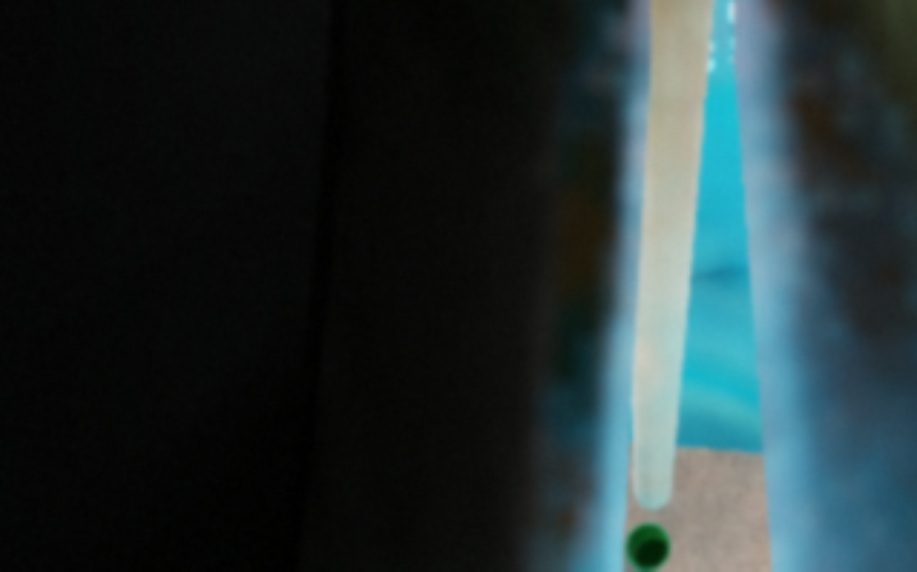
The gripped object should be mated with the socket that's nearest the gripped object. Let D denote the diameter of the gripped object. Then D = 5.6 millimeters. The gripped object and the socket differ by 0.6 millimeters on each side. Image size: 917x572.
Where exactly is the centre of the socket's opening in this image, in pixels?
(647, 546)
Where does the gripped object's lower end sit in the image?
(652, 491)
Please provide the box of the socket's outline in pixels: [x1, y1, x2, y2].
[627, 525, 668, 568]
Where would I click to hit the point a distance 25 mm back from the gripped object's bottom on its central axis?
(653, 454)
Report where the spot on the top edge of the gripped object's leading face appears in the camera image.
(652, 472)
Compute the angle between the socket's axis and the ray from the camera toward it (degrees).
9°
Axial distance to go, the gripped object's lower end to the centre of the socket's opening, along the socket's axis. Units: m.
Hard to tell when looking along the axis: roughly 0.013 to 0.039 m. A look from the side would help.
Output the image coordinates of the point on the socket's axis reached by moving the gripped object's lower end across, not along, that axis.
(634, 517)
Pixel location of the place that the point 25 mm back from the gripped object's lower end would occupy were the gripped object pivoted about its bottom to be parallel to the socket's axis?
(640, 457)
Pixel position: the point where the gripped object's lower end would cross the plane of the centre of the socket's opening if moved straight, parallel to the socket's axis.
(663, 523)
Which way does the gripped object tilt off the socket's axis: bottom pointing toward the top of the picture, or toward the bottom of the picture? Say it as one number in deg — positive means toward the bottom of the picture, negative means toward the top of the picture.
+1
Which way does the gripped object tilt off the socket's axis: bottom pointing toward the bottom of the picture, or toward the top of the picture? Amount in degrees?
down, 1°
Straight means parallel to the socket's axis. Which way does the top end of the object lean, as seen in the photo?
Right
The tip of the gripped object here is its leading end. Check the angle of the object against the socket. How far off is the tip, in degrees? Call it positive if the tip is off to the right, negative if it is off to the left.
-4°
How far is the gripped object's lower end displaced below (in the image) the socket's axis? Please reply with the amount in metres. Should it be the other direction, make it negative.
-0.004
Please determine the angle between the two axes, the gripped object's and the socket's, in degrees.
4°
